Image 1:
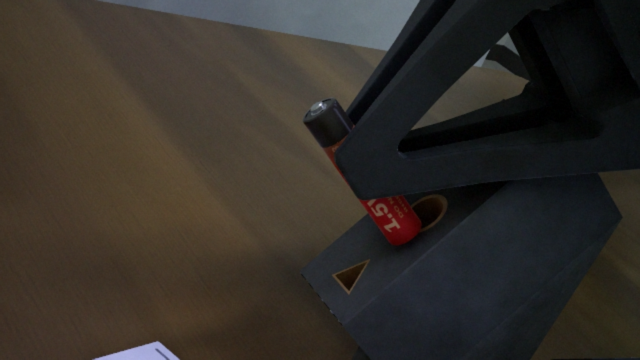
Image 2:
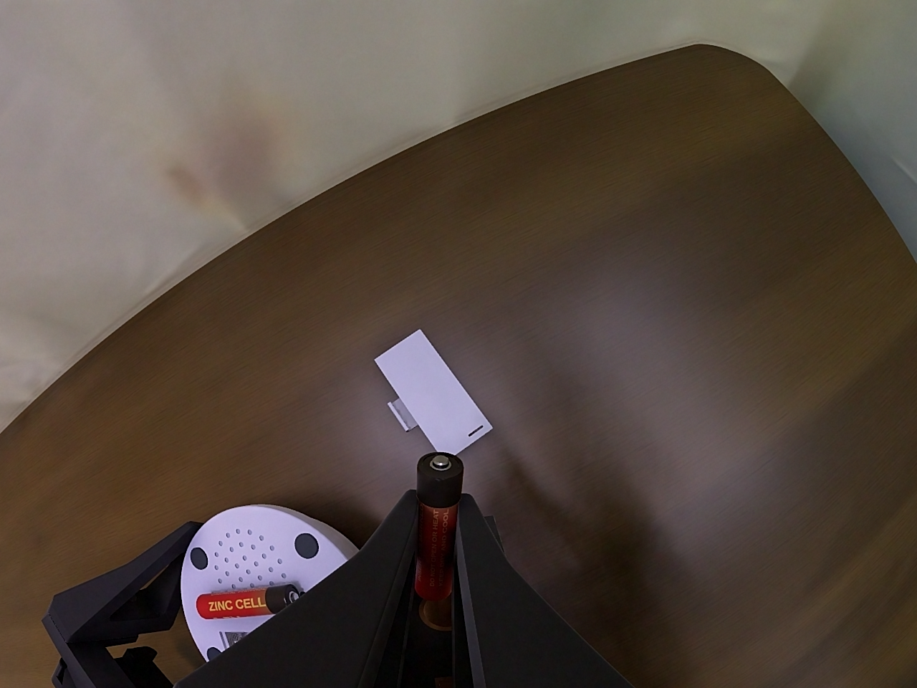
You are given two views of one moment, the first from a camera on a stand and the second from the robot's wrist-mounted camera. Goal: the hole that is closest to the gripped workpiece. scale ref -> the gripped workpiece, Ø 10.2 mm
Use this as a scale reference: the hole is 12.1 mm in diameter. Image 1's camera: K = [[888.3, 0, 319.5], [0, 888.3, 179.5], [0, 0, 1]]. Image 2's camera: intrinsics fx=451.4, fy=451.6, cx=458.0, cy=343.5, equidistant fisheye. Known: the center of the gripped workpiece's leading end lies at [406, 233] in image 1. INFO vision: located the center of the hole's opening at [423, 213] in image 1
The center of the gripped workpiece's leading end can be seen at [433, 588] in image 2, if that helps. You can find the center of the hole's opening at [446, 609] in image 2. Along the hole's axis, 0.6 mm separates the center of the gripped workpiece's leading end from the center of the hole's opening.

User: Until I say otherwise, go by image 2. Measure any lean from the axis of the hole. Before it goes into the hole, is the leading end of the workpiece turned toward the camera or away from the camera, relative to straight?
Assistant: away
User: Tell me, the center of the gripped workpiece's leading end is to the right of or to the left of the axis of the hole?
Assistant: left
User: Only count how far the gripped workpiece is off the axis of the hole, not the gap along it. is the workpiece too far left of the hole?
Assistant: yes
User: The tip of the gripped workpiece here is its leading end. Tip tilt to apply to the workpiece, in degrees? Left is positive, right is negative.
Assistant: -6°
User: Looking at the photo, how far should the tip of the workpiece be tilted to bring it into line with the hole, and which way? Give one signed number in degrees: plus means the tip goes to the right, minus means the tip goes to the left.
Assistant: 6°
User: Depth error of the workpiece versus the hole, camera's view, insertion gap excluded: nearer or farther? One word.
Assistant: farther
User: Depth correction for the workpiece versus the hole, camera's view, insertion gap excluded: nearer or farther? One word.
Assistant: nearer
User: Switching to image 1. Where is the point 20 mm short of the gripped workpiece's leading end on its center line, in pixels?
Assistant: [367, 178]
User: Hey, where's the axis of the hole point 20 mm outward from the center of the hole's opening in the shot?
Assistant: [386, 161]
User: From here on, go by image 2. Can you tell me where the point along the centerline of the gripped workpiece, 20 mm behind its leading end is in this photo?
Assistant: [436, 538]
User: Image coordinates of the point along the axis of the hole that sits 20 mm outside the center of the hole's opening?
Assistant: [442, 559]
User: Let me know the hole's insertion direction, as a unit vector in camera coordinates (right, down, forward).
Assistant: [0.03, 0.94, 0.33]
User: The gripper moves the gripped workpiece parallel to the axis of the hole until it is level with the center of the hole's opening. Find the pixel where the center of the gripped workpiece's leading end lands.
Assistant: [433, 589]
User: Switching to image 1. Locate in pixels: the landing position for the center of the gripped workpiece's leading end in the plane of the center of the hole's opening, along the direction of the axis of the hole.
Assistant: [407, 235]
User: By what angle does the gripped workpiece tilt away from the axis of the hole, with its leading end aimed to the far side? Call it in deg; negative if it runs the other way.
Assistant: -6
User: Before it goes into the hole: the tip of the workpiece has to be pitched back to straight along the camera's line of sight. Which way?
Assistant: Away from the lens
